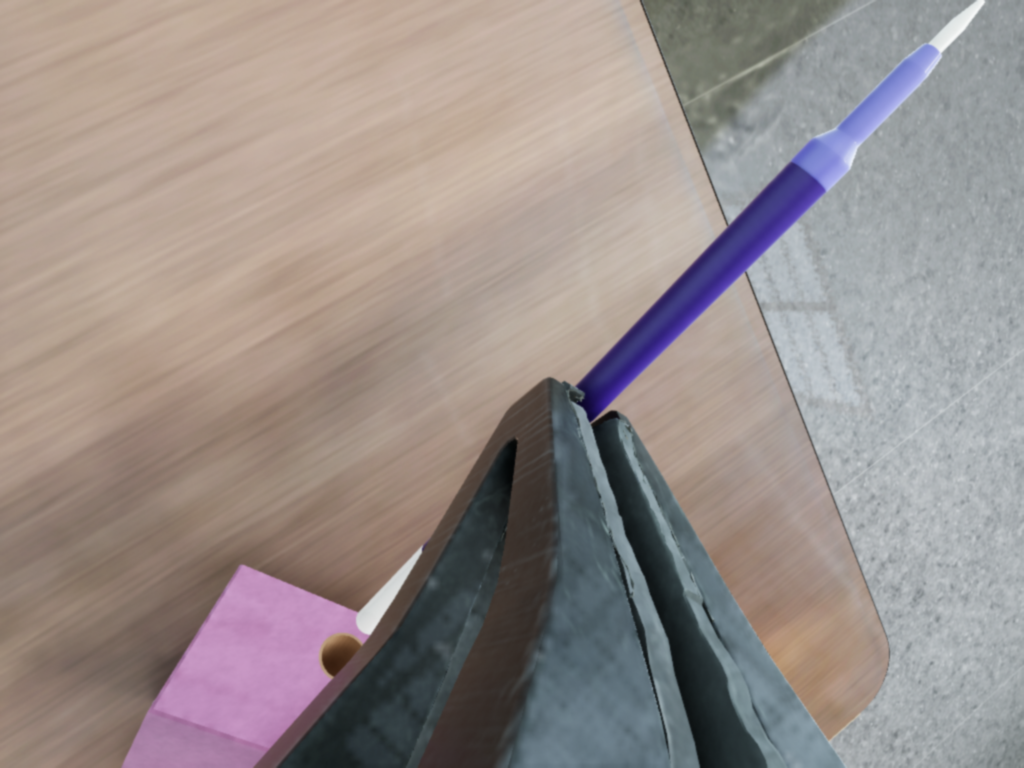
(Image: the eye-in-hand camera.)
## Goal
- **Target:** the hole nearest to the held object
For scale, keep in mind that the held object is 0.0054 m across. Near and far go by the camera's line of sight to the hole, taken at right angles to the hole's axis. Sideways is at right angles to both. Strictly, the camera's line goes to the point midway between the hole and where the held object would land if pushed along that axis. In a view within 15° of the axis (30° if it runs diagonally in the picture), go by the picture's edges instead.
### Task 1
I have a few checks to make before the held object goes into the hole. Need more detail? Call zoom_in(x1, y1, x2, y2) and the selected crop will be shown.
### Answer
zoom_in(260, 560, 420, 720)
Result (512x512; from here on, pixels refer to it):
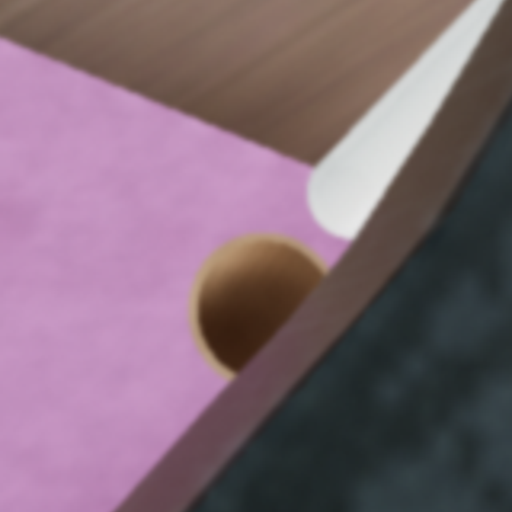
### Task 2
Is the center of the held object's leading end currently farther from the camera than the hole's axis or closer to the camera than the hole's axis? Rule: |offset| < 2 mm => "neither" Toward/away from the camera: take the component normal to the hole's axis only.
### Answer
farther
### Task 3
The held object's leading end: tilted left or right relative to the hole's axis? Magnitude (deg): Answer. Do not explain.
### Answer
5° left
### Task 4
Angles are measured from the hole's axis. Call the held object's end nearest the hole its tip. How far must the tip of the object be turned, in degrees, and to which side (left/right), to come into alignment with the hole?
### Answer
5 degrees, right
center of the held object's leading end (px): [346, 195]
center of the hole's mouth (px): [267, 309]
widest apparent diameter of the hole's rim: 143 px
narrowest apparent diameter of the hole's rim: 136 px
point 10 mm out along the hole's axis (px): [329, 227]
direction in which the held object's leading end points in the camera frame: [-0.59, 0.67, 0.45]
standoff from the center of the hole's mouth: 8.8 mm
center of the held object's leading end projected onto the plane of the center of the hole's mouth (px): [293, 267]
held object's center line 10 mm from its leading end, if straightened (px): [412, 108]
